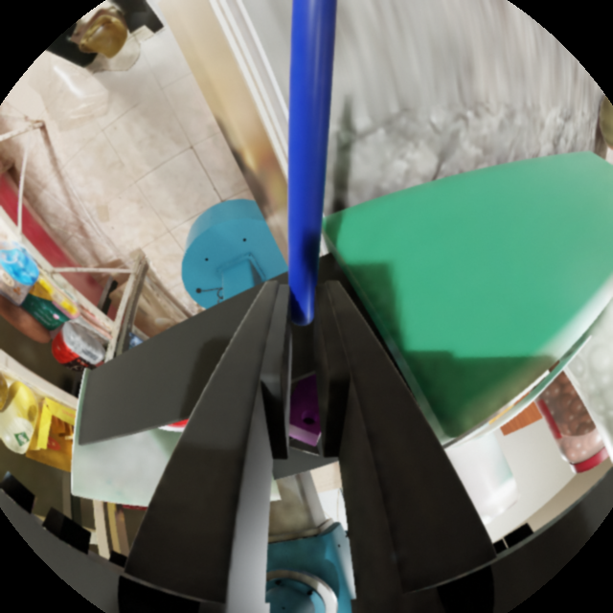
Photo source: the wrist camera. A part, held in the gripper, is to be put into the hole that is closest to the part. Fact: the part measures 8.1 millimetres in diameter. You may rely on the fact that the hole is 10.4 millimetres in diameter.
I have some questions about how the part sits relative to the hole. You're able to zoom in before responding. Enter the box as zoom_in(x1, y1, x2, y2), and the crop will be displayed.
zoom_in(170, 200, 470, 500)
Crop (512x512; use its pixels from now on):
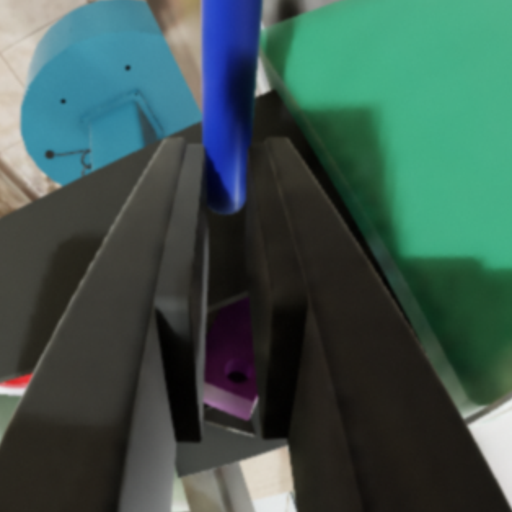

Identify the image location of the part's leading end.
(224, 203)

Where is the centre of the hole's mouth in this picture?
(238, 370)

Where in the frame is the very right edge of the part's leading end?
(244, 205)

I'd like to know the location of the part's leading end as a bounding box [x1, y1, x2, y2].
[205, 189, 244, 218]

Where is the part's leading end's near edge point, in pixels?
(222, 218)

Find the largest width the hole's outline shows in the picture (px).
27

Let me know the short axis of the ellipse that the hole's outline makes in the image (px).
24

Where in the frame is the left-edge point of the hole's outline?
(224, 369)

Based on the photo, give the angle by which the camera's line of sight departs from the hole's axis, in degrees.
19

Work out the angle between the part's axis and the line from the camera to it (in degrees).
41

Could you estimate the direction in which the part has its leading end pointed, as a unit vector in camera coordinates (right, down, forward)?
[-0.04, 0.70, 0.72]

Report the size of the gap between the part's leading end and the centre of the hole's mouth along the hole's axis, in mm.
102.8

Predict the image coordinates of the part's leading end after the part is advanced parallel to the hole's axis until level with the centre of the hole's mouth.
(219, 375)

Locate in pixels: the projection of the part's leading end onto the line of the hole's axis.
(262, 195)

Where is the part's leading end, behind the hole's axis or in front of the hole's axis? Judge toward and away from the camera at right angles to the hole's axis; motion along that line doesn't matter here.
In front

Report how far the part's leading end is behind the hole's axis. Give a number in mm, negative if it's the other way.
-3.0
